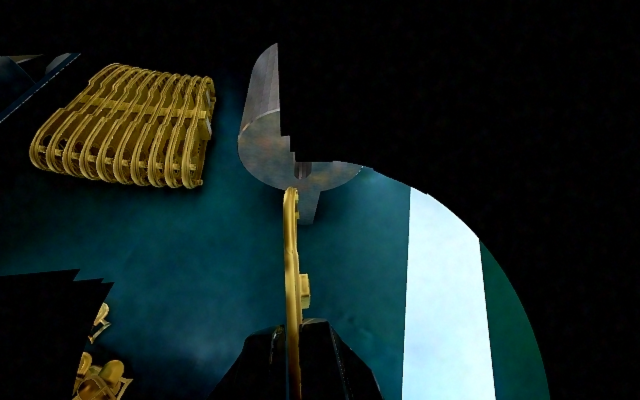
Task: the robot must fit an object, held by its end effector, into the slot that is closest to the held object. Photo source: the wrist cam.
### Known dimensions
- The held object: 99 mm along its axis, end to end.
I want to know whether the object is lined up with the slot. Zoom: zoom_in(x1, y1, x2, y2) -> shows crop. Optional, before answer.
zoom_in(120, 30, 420, 330)
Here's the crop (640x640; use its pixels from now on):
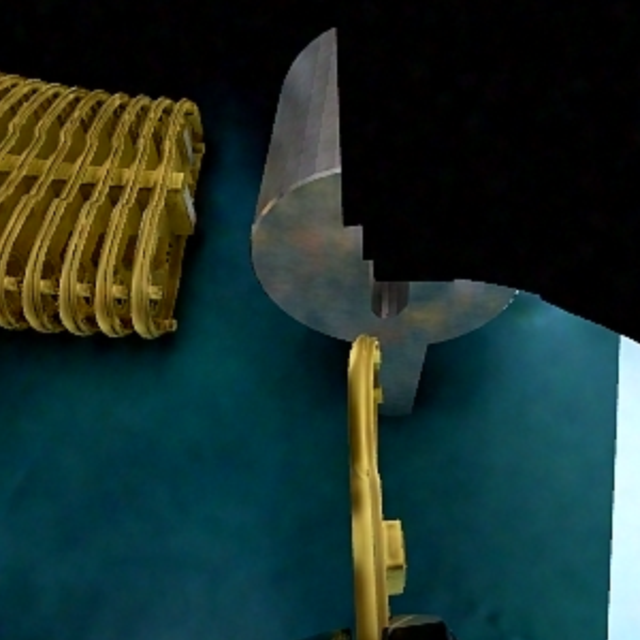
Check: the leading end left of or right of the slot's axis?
left
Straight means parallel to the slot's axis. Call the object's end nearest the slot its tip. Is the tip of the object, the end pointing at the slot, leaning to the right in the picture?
No
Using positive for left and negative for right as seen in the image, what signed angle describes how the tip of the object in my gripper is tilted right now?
6°
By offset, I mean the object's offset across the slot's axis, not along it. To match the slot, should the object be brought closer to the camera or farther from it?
Closer
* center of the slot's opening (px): (389, 274)
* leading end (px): (365, 349)
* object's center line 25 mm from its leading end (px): (371, 453)
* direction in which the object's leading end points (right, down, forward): [-0.10, -0.85, 0.52]
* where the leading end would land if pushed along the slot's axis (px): (369, 296)
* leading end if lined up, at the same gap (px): (386, 329)
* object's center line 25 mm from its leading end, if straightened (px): (358, 454)
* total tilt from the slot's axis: 6°
